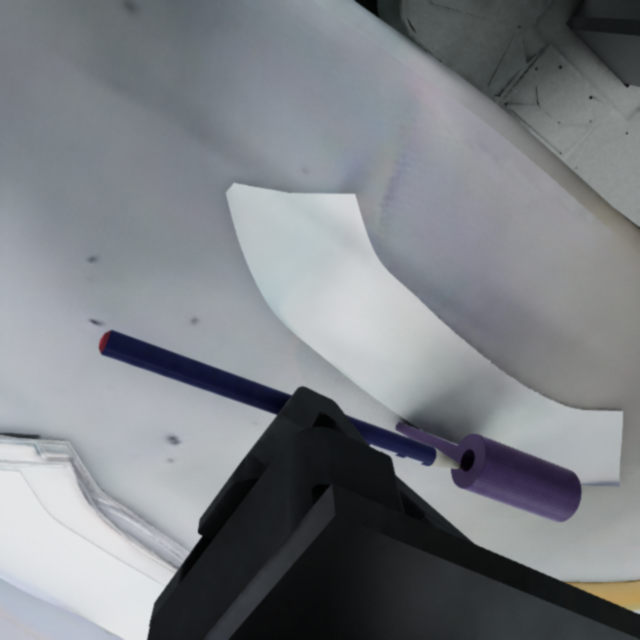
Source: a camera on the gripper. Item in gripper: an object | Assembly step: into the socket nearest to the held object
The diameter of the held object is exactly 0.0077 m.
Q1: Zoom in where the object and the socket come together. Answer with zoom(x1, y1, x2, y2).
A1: zoom(380, 420, 480, 520)
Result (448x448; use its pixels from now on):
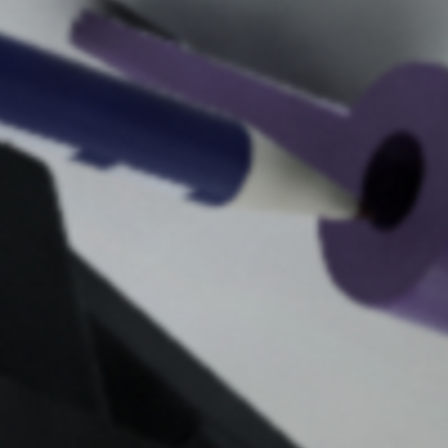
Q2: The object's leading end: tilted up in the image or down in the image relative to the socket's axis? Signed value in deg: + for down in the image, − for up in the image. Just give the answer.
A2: -0.4
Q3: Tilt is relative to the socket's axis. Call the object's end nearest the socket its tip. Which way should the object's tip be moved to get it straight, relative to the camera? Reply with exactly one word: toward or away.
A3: toward
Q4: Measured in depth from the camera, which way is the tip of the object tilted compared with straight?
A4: Away from the camera
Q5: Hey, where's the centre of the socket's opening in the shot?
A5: (392, 180)
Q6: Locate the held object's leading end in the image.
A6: (375, 216)
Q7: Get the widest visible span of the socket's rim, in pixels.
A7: 102 px
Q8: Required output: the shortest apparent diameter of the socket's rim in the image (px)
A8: 58 px
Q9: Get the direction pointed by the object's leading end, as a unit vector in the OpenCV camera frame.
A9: [0.83, 0.36, 0.42]
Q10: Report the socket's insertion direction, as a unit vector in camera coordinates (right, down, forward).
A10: [0.89, 0.37, 0.26]
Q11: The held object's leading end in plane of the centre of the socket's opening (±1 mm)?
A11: Yes
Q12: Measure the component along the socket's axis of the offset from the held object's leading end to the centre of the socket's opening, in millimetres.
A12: 0.5 mm
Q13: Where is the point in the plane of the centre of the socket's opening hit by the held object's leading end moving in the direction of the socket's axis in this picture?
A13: (379, 217)
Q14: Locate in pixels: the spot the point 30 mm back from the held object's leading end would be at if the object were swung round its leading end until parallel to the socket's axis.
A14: (76, 106)
